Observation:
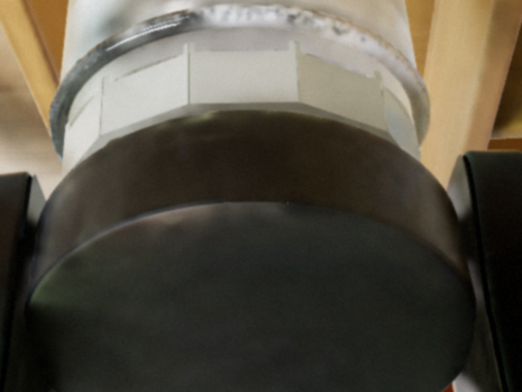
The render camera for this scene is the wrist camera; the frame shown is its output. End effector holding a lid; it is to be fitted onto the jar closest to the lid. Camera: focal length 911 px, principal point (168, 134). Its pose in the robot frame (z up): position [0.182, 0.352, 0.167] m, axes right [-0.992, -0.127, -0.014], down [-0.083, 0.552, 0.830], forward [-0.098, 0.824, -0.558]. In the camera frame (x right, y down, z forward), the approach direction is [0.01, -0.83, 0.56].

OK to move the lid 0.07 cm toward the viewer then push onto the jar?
No. Tilt the lid's back end 11° away from the viewer, pivoting on its leading end. Then make that move, and slide it straight on.
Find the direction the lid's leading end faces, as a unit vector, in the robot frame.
[-0.03, 0.19, -0.98]
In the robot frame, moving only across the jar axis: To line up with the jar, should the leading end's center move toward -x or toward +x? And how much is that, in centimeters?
+x, 0.05 cm
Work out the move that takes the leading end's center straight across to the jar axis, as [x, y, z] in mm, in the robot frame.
[0.5, -0.6, 0.0]
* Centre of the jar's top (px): (239, 204)
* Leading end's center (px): (244, 261)
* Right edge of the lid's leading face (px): (459, 254)
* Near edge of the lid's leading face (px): (239, 108)
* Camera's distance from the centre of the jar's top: 11.3 cm
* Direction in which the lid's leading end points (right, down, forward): [0.02, -0.71, 0.71]
